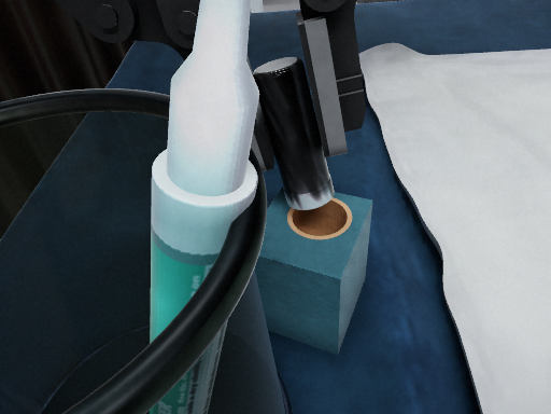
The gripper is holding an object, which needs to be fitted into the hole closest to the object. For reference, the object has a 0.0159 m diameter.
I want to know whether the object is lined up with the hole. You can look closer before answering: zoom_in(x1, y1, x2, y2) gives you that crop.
zoom_in(180, 30, 430, 280)
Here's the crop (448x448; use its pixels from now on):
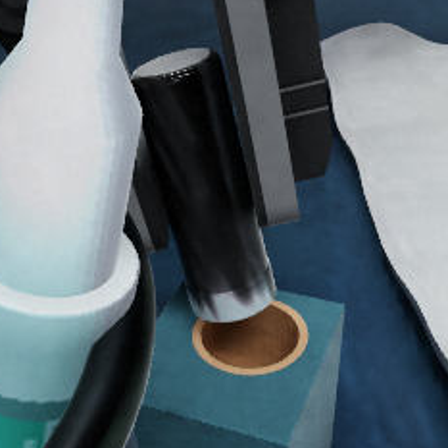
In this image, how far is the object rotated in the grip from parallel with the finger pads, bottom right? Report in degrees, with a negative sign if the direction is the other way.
0.2
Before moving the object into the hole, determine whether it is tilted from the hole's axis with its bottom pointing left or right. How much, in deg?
11.1° right
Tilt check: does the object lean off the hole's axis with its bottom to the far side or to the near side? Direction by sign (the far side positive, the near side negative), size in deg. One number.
-8.7
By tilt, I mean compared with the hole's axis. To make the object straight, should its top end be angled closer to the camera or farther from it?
It should be angled closer to the camera.
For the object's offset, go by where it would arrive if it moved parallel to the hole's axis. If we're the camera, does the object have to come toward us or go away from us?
toward us
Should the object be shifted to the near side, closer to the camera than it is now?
Yes
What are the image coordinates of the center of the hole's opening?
(249, 333)
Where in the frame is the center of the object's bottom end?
(233, 298)
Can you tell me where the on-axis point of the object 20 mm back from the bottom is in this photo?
(208, 202)
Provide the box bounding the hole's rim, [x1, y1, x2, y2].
[200, 301, 299, 368]
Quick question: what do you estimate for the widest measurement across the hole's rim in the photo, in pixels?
99
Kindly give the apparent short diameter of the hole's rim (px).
67
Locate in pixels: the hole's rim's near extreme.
(250, 368)
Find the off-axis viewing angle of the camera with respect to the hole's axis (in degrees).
47.2
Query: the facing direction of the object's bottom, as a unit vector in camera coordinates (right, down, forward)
[0.26, 0.82, 0.51]
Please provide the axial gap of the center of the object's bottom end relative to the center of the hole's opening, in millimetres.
4.7
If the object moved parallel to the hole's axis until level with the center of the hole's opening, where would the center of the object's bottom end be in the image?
(234, 317)
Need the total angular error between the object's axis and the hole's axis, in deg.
14.1
